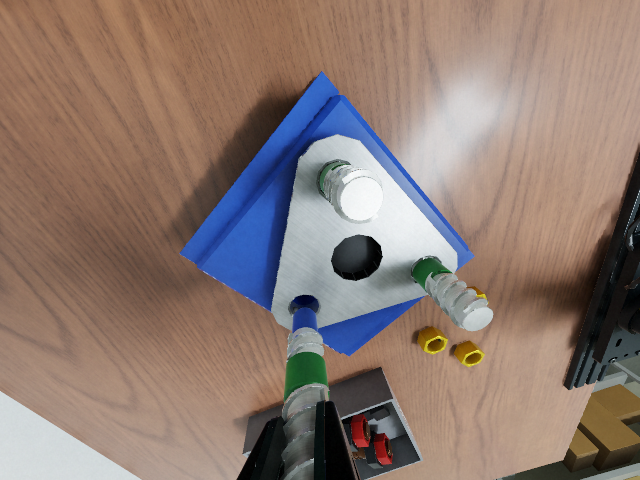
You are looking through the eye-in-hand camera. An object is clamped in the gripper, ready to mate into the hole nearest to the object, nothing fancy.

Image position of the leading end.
(304, 315)
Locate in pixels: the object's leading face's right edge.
(315, 314)
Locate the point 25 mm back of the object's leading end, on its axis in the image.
(305, 344)
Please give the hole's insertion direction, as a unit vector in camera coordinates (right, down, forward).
[-0.10, -0.40, 0.91]
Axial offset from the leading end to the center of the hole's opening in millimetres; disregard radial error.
8.3 mm
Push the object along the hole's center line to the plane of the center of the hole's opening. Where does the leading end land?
(304, 306)
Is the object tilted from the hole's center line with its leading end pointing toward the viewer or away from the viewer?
away
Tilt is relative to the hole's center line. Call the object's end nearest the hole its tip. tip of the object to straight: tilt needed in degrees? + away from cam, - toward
-4°
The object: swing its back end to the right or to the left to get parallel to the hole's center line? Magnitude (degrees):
1° right
